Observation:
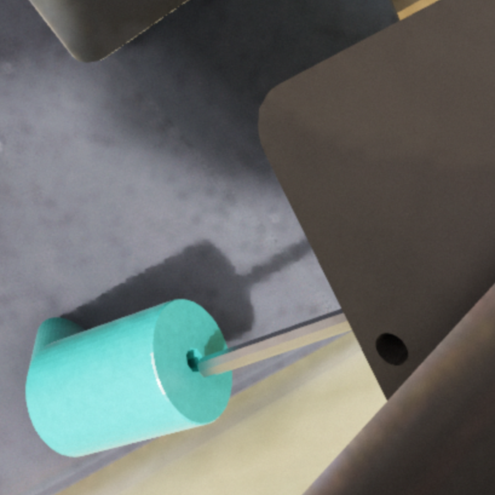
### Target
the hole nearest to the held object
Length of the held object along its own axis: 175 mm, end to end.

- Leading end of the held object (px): (201, 368)
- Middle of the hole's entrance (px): (194, 359)
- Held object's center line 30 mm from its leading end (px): (306, 332)
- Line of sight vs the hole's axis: 54 deg
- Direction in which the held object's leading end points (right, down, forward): [-0.83, 0.36, 0.42]
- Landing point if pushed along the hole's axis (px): (193, 371)
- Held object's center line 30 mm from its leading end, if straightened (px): (306, 338)
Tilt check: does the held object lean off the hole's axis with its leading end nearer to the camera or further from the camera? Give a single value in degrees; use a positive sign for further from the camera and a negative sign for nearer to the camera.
-2
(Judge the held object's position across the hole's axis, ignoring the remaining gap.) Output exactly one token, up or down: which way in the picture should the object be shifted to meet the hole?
up
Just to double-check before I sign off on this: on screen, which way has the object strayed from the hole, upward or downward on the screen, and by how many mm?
Downward, 3 mm
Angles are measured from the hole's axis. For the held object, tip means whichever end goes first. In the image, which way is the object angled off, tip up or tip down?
Tip down
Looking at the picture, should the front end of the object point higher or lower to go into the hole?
higher
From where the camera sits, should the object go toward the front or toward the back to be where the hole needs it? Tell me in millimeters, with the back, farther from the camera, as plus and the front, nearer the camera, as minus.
+2 mm
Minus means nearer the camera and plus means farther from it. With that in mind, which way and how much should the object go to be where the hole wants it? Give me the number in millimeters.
+2 mm
